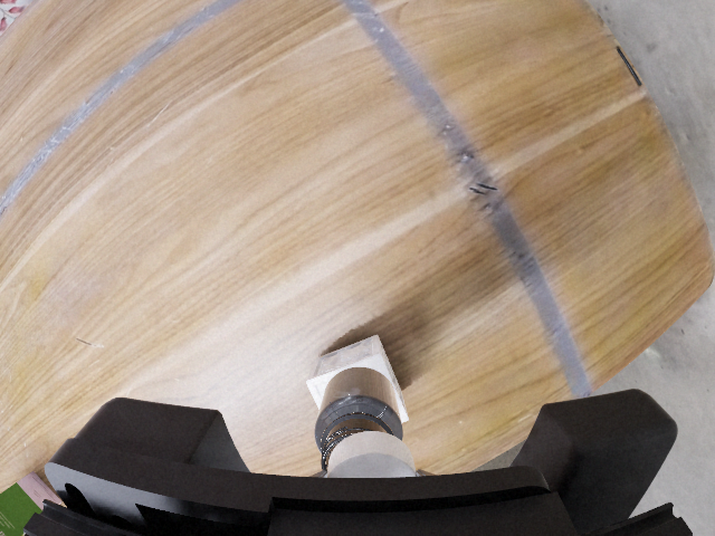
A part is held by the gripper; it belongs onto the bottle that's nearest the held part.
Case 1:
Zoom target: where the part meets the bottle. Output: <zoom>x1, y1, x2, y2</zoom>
<zoom>270, 346, 460, 536</zoom>
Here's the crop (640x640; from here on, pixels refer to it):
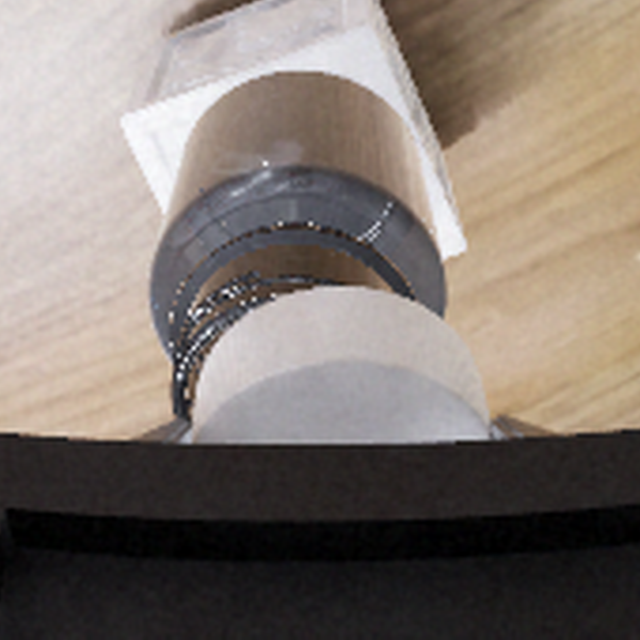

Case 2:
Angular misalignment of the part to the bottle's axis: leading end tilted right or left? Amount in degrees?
0°

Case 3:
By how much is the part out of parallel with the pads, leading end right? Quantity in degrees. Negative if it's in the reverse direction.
0

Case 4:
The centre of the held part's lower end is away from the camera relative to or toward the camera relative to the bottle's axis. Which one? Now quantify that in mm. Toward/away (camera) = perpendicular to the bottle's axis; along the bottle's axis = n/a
Toward, 2.1 mm

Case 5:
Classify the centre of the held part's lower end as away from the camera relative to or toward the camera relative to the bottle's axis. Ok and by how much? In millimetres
Toward, 2.1 mm

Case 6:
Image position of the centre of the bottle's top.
[293, 402]

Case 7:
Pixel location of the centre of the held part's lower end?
[339, 407]

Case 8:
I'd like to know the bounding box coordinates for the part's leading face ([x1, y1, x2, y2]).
[195, 285, 481, 515]

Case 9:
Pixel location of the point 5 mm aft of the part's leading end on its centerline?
[340, 428]

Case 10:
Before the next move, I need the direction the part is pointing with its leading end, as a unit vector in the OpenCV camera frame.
[0.01, -0.04, 1.00]

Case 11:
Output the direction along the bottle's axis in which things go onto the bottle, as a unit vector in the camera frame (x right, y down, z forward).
[0.02, -0.06, 1.00]

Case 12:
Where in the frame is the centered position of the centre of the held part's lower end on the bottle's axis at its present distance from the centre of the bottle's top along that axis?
[293, 420]

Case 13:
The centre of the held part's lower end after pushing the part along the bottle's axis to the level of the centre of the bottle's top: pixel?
[339, 390]

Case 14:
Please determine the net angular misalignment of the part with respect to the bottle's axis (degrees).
1°
